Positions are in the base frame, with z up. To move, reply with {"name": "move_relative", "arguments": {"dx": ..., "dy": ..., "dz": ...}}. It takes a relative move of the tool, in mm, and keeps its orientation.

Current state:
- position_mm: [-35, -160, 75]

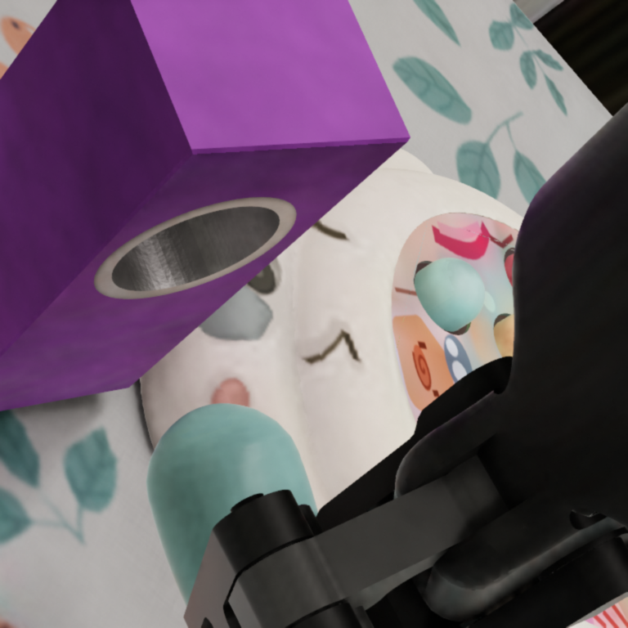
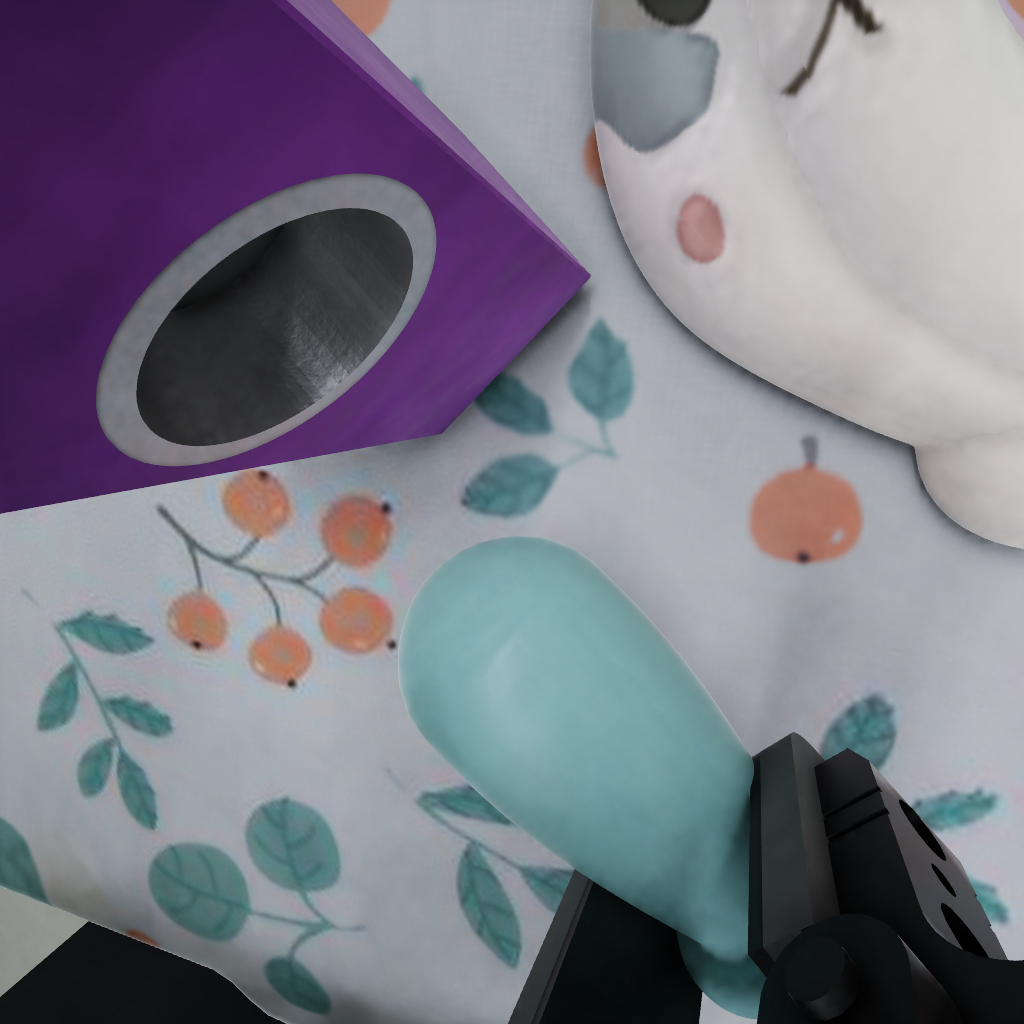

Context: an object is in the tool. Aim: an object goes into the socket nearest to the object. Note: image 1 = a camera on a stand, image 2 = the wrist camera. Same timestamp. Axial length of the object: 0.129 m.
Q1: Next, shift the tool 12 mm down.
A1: {"name": "move_relative", "arguments": {"dx": 0, "dy": 0, "dz": -12}}
